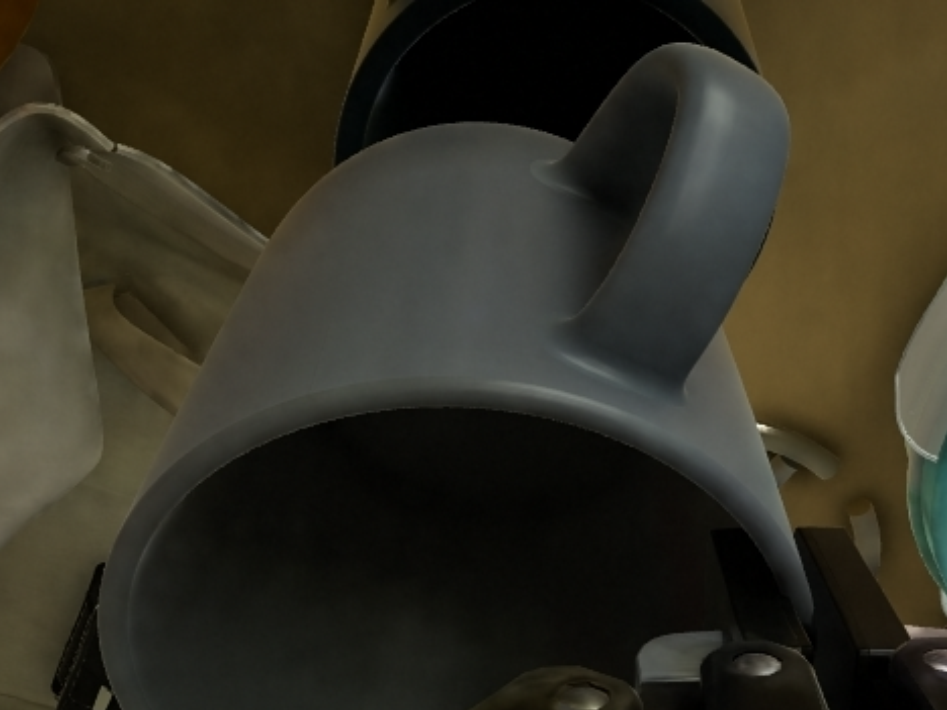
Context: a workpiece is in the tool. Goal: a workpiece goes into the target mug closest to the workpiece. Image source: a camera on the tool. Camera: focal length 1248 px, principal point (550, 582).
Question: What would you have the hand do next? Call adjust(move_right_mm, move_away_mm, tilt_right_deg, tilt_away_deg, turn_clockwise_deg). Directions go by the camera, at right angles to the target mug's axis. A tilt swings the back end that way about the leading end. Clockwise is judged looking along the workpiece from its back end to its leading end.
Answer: adjust(12.7, 2.4, -1, -1, 0)
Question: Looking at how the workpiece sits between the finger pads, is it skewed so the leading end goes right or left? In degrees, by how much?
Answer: Right, 0.6°
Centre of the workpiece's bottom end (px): (483, 330)
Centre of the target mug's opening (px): (556, 195)
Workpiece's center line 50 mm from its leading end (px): (472, 512)
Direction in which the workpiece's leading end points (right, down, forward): [-0.01, -0.68, 0.74]
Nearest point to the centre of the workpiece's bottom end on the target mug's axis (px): (555, 346)
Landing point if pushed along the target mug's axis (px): (497, 180)
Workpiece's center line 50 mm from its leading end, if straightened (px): (468, 508)
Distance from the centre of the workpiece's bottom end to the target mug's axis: 0.0129 m
